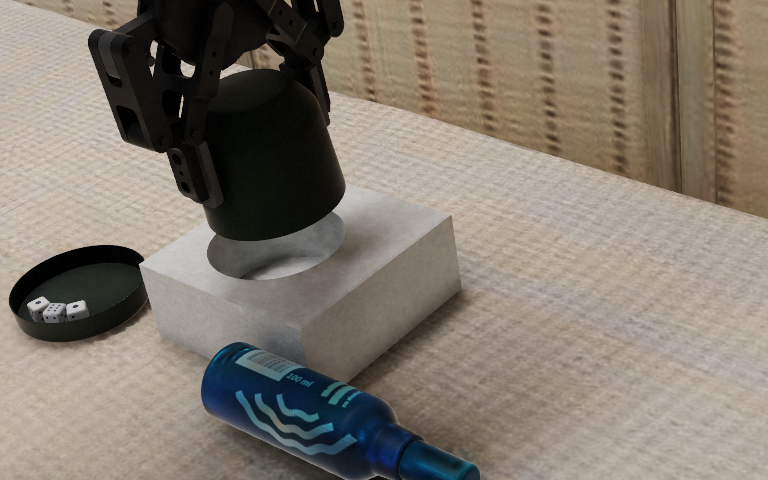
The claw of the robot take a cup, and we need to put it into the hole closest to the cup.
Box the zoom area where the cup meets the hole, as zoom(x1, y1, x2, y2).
zoom(120, 50, 470, 400)
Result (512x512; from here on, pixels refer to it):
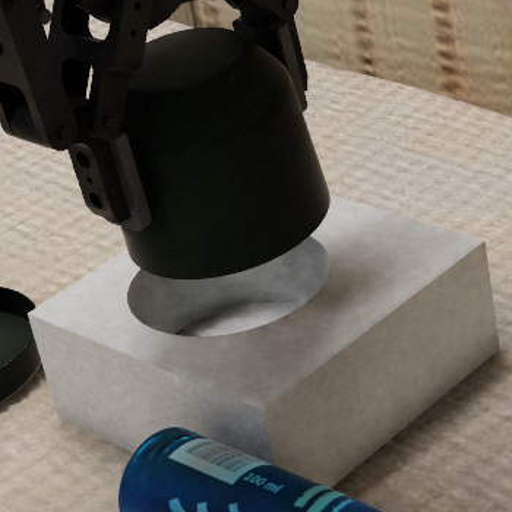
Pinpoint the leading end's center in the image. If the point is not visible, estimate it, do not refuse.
[228, 219]
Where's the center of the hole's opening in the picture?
[228, 278]
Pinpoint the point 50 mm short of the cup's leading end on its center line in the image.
[191, 99]
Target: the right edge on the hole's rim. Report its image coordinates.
[328, 256]
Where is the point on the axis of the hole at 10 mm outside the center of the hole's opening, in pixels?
[223, 255]
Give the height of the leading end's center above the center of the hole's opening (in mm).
30.0 mm
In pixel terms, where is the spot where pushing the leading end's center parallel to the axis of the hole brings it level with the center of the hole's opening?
[243, 288]
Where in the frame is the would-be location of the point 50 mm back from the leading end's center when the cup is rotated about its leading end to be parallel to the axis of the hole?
[201, 96]
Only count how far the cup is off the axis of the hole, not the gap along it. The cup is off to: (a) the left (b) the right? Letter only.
b
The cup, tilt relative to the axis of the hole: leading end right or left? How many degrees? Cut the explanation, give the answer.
right, 4°
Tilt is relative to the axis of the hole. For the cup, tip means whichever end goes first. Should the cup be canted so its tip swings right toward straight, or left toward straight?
Left
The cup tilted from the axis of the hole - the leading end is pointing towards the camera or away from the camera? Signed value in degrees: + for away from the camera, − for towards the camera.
1
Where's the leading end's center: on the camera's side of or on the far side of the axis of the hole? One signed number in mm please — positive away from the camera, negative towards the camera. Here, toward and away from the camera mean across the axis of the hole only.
-9.8
